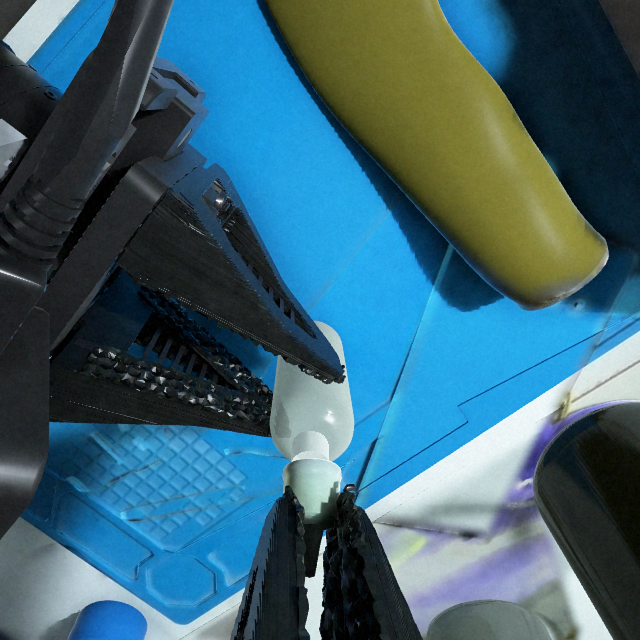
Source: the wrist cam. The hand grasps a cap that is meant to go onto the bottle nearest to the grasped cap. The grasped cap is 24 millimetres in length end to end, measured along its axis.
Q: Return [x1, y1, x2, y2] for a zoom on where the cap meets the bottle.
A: [170, 340, 430, 600]
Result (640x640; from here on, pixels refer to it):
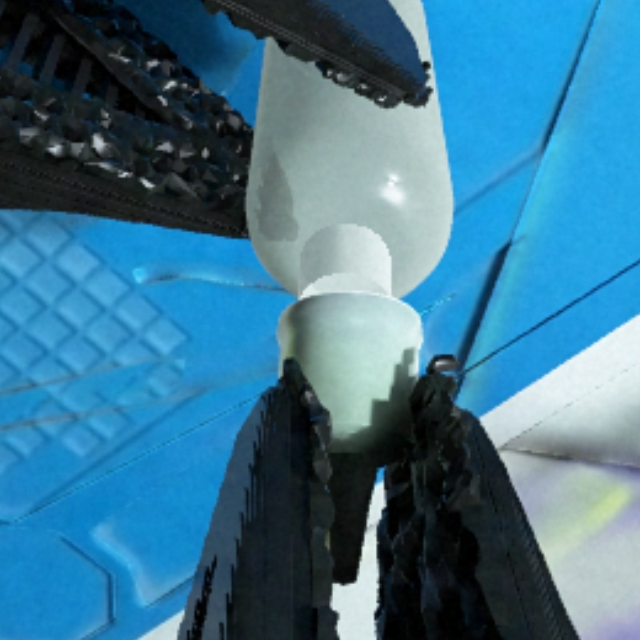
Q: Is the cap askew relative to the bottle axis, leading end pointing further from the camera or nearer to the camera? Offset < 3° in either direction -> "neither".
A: nearer
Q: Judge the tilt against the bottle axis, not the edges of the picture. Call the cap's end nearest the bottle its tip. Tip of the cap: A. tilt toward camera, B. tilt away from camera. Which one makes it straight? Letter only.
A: B
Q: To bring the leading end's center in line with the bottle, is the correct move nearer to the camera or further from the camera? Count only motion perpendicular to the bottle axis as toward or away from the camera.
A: further
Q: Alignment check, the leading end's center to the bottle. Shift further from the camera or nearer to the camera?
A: further
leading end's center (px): x=349, y=324
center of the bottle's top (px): x=344, y=312
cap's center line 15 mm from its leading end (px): x=347, y=476
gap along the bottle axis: 10.6 mm
